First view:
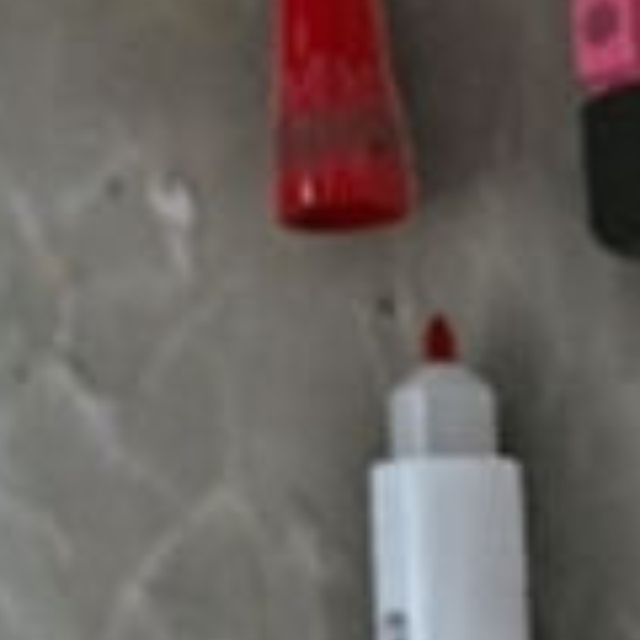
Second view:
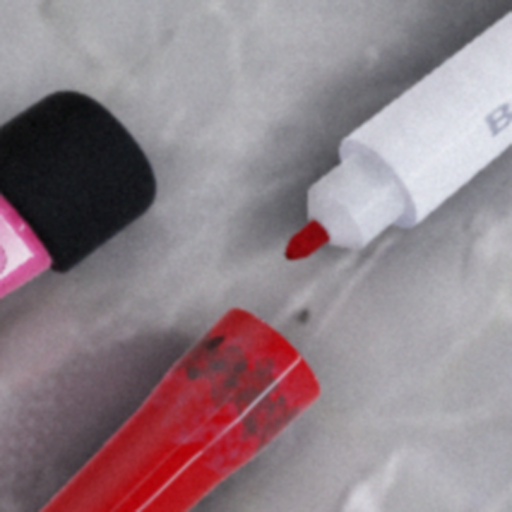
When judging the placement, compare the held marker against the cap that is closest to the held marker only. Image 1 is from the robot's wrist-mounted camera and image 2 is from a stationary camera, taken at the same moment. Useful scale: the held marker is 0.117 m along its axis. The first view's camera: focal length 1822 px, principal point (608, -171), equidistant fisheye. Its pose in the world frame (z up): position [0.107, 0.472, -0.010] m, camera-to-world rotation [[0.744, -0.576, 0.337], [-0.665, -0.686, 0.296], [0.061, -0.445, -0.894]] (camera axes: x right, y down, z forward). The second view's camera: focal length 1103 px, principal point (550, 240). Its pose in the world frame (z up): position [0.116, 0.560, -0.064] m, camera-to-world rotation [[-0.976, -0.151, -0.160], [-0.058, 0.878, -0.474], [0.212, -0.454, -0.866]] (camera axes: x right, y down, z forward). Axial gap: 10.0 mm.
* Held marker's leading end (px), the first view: (438, 313)
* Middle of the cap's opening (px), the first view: (345, 217)
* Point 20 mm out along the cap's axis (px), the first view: (365, 419)
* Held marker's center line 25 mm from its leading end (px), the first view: (450, 569)
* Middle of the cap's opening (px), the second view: (275, 352)
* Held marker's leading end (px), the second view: (285, 258)
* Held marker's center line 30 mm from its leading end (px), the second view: (459, 118)
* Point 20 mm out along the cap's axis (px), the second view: (393, 237)
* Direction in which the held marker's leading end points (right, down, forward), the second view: [-0.65, 0.60, -0.46]
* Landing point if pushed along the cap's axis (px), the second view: (223, 315)
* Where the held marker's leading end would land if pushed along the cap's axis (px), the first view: (427, 214)
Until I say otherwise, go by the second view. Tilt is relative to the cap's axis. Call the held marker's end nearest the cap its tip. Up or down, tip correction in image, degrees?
Down 4°
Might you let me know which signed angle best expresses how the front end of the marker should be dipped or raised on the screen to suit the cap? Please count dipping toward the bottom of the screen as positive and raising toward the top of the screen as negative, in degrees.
+4°
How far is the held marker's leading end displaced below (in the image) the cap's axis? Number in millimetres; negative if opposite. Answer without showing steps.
-7.0
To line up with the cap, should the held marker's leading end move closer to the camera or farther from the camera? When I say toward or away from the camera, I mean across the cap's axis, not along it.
Closer
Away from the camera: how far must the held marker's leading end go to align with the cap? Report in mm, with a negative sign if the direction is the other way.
-4.2
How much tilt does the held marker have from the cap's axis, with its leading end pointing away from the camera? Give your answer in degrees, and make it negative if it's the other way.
2
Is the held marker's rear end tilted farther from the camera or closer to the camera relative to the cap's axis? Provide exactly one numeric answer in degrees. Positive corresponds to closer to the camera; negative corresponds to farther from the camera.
2
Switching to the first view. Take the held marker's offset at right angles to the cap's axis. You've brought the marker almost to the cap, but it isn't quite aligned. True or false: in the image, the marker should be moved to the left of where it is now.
True
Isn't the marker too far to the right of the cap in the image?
Yes
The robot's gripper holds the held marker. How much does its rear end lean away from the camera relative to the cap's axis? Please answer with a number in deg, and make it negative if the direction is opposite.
-1
